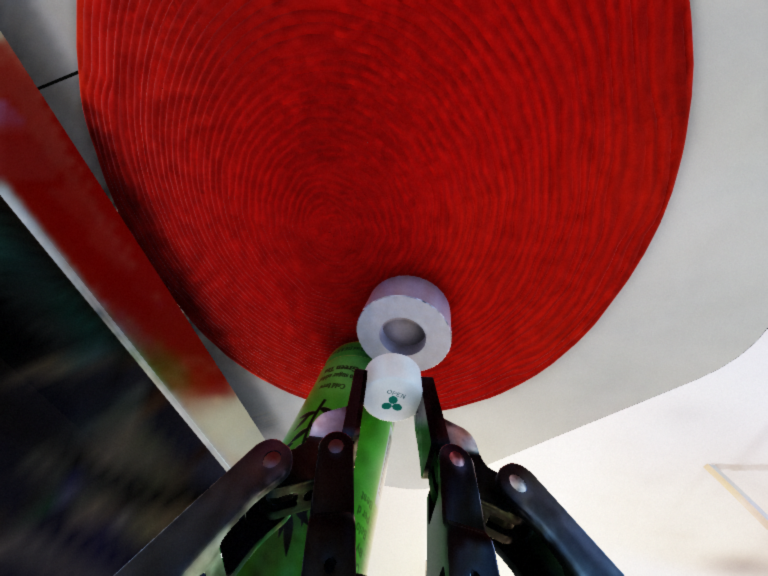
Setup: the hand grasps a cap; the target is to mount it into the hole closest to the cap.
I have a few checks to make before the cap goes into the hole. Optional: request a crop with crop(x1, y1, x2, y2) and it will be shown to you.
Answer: crop(330, 300, 480, 450)
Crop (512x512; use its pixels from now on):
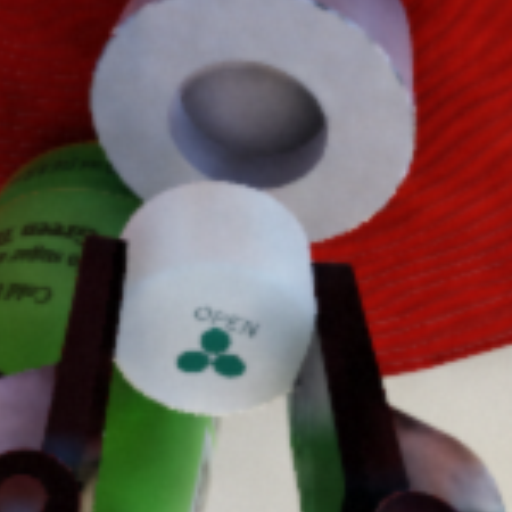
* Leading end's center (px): (213,254)
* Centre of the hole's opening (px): (246,127)
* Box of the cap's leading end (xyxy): [117, 177, 308, 325]
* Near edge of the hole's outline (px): (261,62)
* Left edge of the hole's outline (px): (168,108)
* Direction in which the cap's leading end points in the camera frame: [0.03, -0.40, 0.91]
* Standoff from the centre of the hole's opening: 34.0 mm
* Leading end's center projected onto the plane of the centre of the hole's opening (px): (244,120)
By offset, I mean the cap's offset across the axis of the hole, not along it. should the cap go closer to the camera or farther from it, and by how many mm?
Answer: farther from the camera, 1.6 mm
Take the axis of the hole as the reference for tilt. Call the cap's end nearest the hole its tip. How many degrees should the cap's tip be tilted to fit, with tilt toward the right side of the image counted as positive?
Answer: 10°
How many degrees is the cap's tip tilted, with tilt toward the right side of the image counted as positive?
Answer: -10°
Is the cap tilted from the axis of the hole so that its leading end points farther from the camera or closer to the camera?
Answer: Farther
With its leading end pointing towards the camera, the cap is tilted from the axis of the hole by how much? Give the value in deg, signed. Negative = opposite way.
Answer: -5
